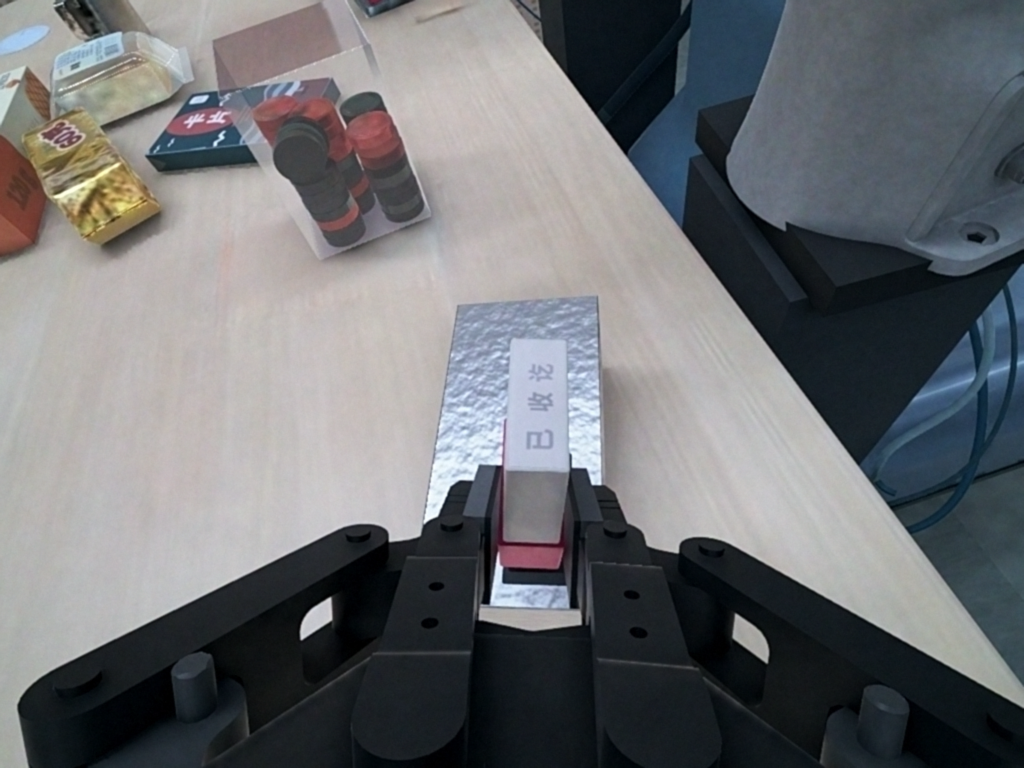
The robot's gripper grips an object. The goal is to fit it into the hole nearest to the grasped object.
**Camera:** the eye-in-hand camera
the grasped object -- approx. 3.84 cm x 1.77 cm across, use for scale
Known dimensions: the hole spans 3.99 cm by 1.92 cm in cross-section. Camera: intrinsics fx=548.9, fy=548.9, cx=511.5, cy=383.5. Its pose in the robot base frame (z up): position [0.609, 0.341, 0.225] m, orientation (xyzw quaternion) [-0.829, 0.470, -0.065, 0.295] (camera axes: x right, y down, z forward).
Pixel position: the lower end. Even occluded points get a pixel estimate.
(530, 505)
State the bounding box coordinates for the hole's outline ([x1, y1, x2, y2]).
[508, 462, 566, 573]
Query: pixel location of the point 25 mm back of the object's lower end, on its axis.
(532, 474)
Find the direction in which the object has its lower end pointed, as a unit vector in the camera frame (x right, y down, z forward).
[0.00, 0.54, 0.84]
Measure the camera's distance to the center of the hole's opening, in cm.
19.9 cm
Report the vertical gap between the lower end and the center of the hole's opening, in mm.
21.7
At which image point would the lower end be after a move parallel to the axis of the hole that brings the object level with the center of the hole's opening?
(539, 528)
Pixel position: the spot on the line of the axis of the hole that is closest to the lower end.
(530, 490)
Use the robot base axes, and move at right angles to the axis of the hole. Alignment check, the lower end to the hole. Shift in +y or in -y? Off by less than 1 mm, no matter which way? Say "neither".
+y
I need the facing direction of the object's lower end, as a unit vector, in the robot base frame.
[-0.07, 0.15, -0.99]
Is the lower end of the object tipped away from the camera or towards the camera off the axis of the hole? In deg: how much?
4.4° away
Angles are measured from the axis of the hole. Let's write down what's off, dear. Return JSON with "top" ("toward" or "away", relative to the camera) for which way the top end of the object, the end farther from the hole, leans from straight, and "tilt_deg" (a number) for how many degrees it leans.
{"top": "toward", "tilt_deg": 4.4}
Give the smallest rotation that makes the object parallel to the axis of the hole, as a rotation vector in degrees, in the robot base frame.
[-9, -4, 0]
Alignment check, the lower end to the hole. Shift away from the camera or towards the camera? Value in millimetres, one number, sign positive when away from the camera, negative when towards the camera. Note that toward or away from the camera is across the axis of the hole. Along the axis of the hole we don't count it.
4.9
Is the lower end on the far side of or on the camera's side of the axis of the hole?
Camera's side
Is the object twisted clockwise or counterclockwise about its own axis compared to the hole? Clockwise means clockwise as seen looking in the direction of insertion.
Counterclockwise
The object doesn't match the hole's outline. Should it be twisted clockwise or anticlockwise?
clockwise
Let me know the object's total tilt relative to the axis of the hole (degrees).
9.7
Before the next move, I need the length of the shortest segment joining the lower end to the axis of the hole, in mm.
5.1
